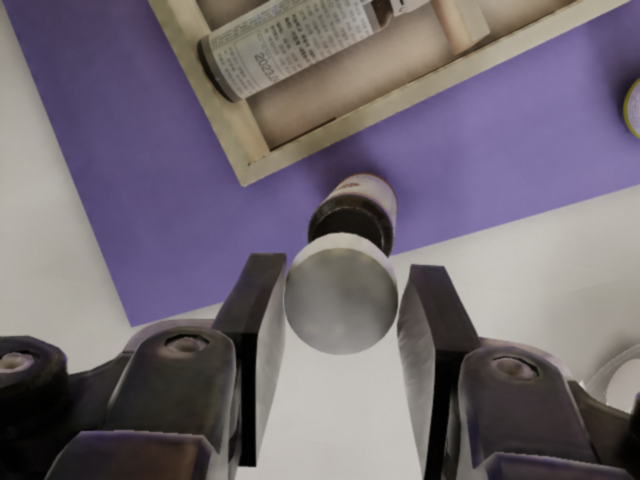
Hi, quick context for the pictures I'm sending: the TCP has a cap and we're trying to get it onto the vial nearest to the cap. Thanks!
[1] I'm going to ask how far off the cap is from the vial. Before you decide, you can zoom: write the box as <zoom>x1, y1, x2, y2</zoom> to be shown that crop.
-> <zoom>250, 190, 440, 380</zoom>
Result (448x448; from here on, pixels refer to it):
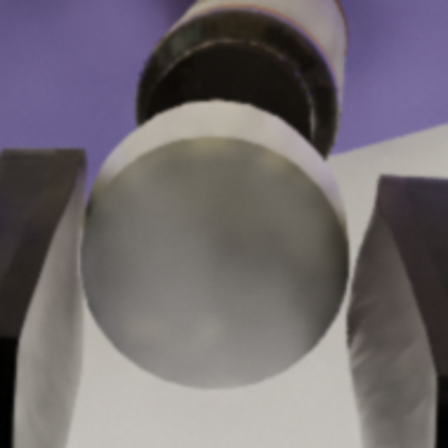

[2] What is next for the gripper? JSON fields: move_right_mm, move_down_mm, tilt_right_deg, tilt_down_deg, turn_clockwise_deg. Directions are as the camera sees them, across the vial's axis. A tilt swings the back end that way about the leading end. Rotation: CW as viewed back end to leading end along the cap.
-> {"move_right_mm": -1.8, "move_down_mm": -0.9, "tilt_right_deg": -5, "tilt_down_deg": -1, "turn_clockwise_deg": 0}
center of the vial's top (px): (227, 130)
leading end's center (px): (216, 214)
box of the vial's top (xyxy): [145, 49, 310, 209]
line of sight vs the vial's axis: 14°
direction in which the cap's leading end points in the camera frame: [0.06, -0.23, 0.97]

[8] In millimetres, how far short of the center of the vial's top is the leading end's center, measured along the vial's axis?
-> Hard to tell from nearly end-on: about 26 to 41 mm. A side view would help.
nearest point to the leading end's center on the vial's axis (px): (196, 203)
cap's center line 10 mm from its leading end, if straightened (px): (202, 250)
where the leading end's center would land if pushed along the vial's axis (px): (243, 139)
